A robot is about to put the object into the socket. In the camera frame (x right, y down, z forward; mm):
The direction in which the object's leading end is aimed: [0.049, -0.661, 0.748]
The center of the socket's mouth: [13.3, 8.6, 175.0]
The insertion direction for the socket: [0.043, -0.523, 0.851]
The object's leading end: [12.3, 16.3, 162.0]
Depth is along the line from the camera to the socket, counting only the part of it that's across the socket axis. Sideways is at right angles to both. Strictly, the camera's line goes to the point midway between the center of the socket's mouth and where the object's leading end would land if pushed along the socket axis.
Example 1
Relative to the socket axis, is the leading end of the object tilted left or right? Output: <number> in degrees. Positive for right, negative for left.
1
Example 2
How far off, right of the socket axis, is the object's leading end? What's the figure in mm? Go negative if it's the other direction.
-0.4
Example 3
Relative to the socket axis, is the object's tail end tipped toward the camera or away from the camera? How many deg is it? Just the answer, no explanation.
10 deg away
